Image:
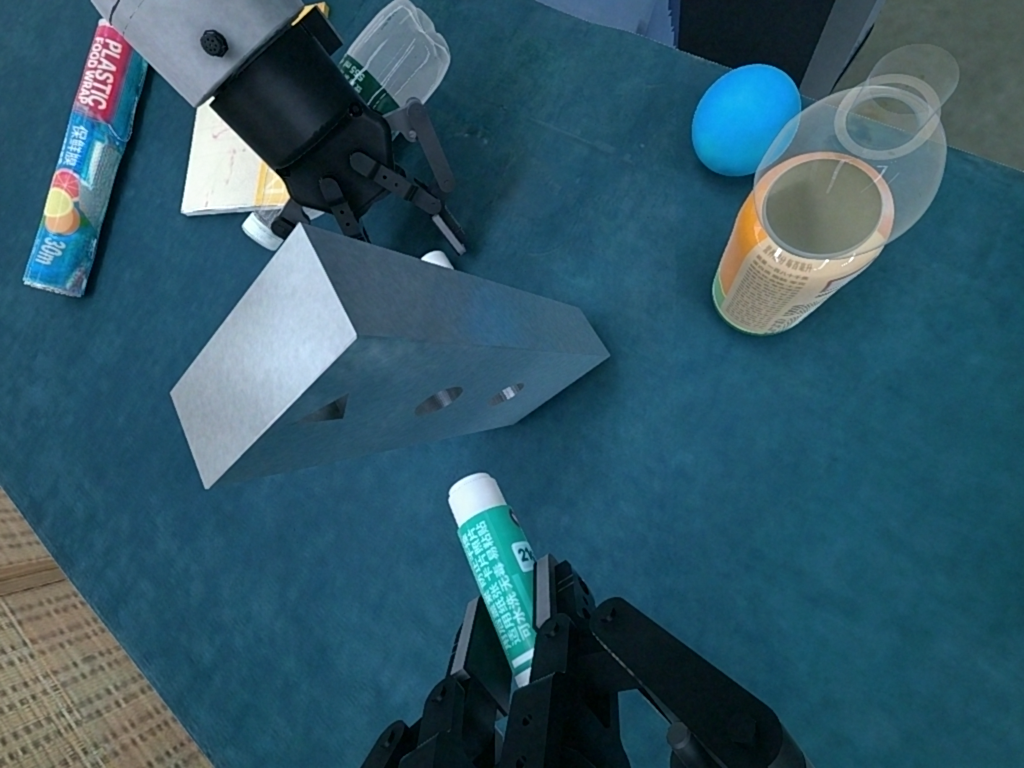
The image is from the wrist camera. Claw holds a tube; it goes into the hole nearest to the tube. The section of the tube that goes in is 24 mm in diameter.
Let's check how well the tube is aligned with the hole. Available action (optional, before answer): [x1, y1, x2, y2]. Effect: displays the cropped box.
[300, 340, 640, 680]
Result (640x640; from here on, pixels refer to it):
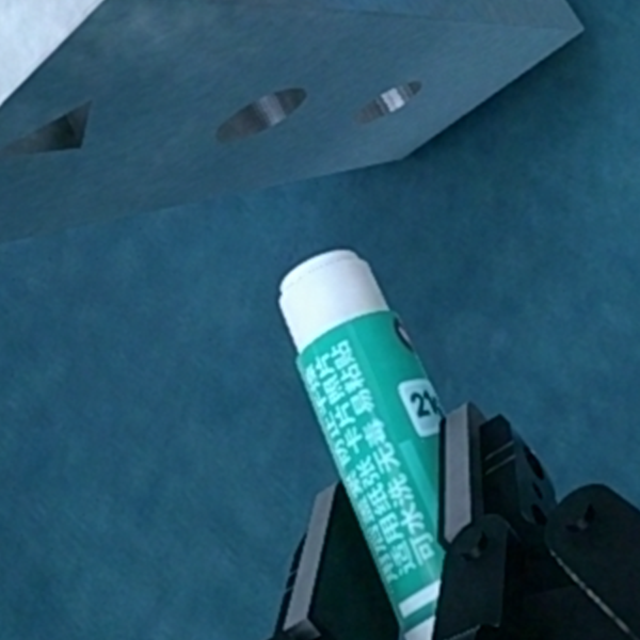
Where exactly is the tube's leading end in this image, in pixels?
(319, 273)
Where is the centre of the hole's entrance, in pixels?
(261, 115)
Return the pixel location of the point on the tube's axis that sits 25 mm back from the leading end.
(362, 373)
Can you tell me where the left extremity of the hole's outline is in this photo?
(215, 139)
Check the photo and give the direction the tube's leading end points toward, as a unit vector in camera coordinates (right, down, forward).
[-0.42, -0.75, 0.52]
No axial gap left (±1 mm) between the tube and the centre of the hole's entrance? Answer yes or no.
No
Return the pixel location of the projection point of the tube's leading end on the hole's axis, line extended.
(340, 263)
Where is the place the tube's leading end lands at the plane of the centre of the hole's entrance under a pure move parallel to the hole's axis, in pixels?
(240, 121)
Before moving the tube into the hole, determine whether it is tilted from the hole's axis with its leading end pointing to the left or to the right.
Right
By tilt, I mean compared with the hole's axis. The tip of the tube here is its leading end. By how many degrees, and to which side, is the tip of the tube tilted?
4° to the right
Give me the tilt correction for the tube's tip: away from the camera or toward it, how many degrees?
Toward the camera, 16°
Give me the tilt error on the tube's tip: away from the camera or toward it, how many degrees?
Away from the camera, 16°
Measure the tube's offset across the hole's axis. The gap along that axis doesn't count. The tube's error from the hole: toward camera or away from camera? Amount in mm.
Toward camera, 3.6 mm.
